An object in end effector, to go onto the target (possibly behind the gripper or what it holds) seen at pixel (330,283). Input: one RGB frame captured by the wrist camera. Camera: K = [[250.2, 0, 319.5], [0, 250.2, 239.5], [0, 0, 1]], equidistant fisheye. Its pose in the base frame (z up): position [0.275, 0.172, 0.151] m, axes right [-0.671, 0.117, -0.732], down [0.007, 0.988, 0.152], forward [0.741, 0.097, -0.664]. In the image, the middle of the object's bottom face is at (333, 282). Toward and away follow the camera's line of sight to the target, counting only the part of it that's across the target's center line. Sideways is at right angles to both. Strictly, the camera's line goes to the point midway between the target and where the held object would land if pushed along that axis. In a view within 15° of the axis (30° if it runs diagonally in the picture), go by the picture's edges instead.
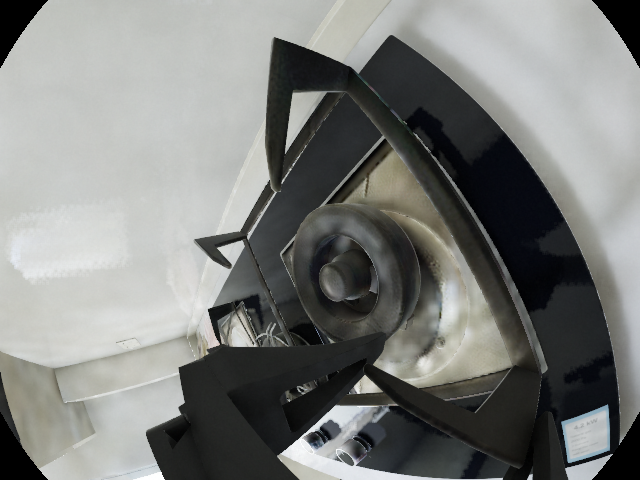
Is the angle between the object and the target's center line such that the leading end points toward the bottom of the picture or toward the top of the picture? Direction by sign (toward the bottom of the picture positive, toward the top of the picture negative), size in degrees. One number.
-1.1

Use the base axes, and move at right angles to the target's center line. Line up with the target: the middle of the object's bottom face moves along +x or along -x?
+x

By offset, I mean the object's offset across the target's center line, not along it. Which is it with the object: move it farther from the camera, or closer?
Move it farther from the camera, 10.7 mm.

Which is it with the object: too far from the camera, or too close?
Too close to the camera, 10.7 mm.

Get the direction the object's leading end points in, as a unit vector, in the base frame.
[0.00, -0.02, -1.00]

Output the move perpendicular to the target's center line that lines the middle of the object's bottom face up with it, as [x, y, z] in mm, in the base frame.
[9.9, 4.1, 0.0]

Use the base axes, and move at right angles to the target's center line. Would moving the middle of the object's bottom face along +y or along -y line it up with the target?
+y

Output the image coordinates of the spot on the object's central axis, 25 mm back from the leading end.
(308, 292)

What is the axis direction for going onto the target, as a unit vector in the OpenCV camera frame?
[0.73, -0.15, 0.66]

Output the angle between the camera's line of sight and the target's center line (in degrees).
48.8

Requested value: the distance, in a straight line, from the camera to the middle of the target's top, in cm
20.2 cm

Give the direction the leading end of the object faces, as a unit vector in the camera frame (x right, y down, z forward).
[0.73, -0.17, 0.67]

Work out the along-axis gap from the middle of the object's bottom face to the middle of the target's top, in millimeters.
6.3

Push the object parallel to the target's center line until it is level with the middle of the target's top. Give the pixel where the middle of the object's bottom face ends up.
(339, 279)
